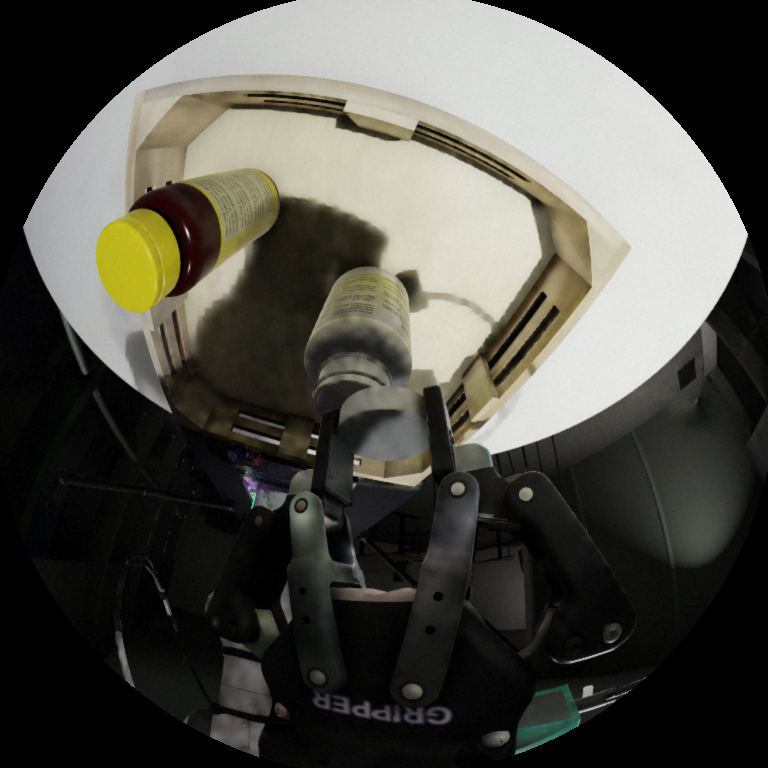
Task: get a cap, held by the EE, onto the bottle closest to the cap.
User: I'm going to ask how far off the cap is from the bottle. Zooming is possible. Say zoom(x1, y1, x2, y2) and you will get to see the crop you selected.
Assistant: zoom(240, 250, 510, 520)
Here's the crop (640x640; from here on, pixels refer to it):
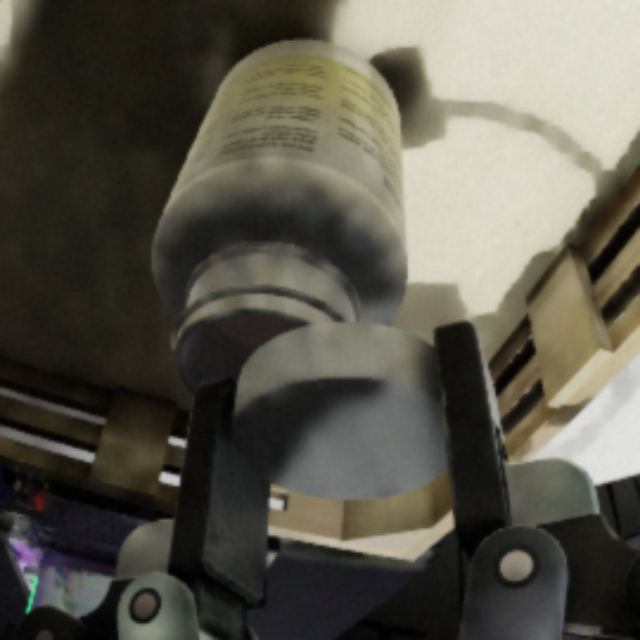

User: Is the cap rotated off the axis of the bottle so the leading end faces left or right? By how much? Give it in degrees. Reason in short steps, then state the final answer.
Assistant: Leading end at (348, 397)
10 mm back along its center line: (347, 443)
If it were straight, that would be at (346, 443)
The difference has a component of 1.2 px right
At about 5.78 px/mm, that's 1.2 / 5.78 = 0.2 mm
Its rear end leans asin(0.2 / 10) = 1° that way, so its leading end points left
Answer: 1° left

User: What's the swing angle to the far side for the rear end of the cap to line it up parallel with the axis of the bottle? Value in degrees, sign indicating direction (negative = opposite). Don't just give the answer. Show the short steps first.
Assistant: Leading end at (348, 397)
10 mm back along its center line: (347, 443)
If it were straight, that would be at (346, 443)
The difference has a component of 0.3 px to the far side
At about 3.18 px/mm, that's 0.3 / 3.18 = 0.1 mm
Its rear end leans asin(0.1 / 10) = 1° that way, so its leading end points to the near side
Answer: -1

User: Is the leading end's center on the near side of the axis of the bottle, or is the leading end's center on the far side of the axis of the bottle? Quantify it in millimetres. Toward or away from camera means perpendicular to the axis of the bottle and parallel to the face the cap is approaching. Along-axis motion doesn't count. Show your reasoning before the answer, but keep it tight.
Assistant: Leading end at (348, 397), bottle at (261, 372)
Gap along the axis ≈ 6.1 mm
Pushed straight on, it lands at (350, 371)
Its miss has a component of 11.2 px to the near side
Scale that way ≈ 3.33 px/mm
Offset = 11.2 / 3.33 = 3.4 mm
Answer: 3.4 mm to the near side
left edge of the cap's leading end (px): (238, 386)
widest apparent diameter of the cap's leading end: 222 px
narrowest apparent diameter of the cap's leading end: 133 px
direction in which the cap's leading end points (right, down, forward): [0.03, -0.72, 0.69]
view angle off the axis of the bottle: 51°
